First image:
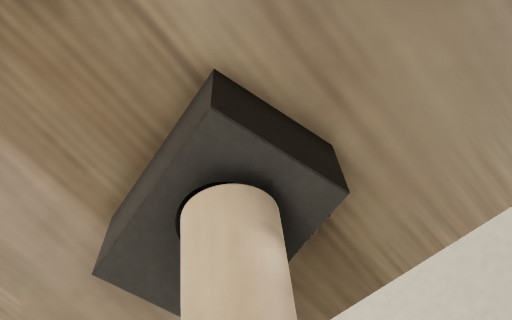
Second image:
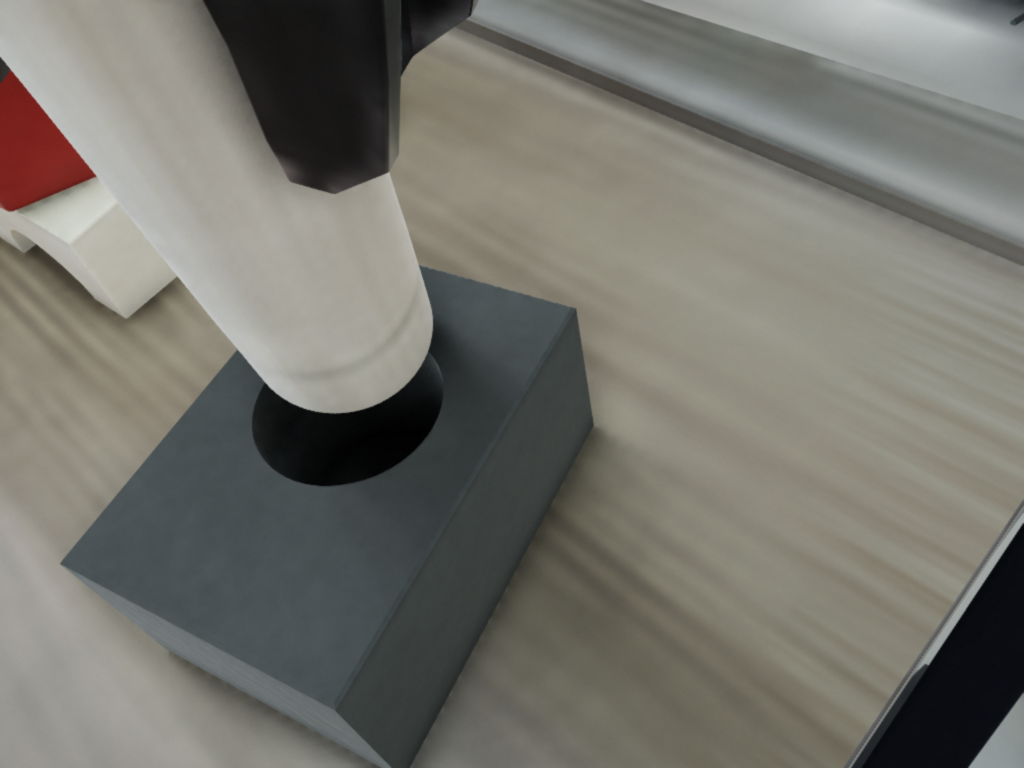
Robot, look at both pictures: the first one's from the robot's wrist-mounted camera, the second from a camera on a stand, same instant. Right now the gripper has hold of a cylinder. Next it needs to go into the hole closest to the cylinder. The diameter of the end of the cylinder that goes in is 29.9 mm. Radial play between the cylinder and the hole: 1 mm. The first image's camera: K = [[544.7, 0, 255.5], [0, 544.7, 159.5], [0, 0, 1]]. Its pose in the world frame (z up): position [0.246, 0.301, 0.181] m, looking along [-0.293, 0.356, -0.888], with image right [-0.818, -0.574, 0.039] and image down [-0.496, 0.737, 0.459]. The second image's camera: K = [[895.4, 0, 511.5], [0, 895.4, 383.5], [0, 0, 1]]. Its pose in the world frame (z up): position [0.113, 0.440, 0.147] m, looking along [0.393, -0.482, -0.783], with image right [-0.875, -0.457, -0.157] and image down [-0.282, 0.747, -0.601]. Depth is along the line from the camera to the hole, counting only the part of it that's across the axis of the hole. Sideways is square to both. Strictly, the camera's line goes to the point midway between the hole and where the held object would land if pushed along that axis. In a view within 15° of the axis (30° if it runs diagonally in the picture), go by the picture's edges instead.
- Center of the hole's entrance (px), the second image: [347, 401]
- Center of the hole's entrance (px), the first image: [225, 224]
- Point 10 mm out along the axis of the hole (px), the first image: [224, 243]
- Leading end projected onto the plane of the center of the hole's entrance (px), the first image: [230, 202]

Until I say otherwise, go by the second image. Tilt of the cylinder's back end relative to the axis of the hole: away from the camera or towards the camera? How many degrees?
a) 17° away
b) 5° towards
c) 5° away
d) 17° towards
d

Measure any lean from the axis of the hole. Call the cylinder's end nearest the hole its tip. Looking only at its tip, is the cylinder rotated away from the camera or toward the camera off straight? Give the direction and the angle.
Away from the camera, 17°
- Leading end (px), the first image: [230, 216]
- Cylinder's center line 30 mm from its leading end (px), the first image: [238, 303]

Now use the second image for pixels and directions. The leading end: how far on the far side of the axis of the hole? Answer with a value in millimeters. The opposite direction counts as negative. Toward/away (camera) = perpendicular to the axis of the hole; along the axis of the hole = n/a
7.4

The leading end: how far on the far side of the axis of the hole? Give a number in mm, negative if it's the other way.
7.4
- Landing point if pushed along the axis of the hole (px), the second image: [356, 360]
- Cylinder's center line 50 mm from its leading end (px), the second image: [241, 133]
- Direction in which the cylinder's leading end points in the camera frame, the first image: [-0.11, -0.69, 0.72]
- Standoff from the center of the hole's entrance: 7.9 mm
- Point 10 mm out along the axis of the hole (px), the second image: [327, 363]
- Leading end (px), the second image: [342, 329]

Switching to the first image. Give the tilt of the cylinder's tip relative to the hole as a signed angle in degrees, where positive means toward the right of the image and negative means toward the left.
-5°
